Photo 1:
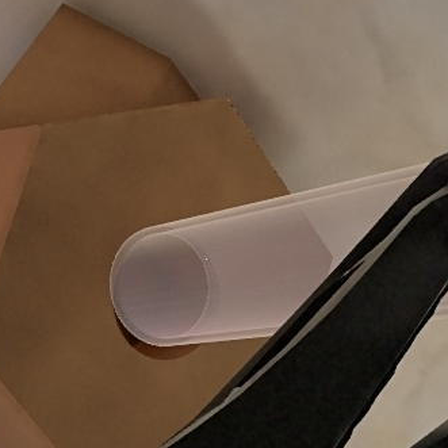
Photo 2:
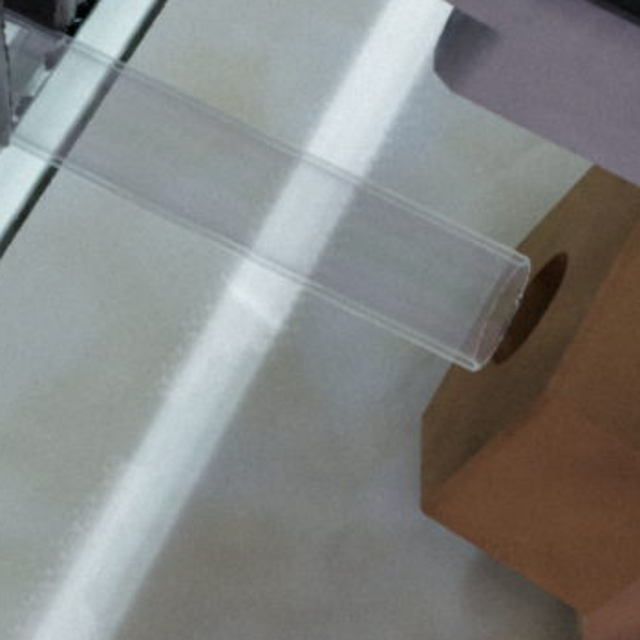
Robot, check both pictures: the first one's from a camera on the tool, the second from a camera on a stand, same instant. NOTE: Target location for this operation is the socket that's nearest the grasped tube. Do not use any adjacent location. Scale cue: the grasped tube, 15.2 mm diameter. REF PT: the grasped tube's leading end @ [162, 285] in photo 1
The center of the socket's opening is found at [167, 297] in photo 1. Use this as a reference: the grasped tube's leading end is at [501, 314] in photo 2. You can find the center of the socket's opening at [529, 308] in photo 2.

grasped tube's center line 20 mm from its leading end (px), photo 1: [250, 271]
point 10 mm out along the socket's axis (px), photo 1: [210, 300]
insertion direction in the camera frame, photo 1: [-0.57, -0.01, 0.82]
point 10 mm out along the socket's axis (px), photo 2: [460, 264]
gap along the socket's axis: 2.9 mm
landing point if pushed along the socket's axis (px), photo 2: [520, 327]
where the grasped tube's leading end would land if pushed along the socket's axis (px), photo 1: [151, 285]

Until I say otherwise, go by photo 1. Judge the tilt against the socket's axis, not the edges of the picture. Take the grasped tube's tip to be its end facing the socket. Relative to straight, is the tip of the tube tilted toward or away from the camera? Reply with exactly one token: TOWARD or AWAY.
AWAY

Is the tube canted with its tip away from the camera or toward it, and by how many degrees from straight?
Tip away from the camera, 2°

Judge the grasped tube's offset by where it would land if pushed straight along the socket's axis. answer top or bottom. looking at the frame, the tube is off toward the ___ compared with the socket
top

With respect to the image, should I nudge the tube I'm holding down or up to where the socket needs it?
down

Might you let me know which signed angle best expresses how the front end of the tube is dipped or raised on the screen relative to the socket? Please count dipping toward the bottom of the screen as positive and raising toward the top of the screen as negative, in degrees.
+7°

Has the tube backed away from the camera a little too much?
No

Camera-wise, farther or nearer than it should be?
Nearer

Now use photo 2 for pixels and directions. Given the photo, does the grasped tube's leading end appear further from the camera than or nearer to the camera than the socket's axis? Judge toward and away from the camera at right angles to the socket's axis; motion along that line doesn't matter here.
nearer

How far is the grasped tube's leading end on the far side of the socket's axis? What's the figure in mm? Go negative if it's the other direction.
-1.6
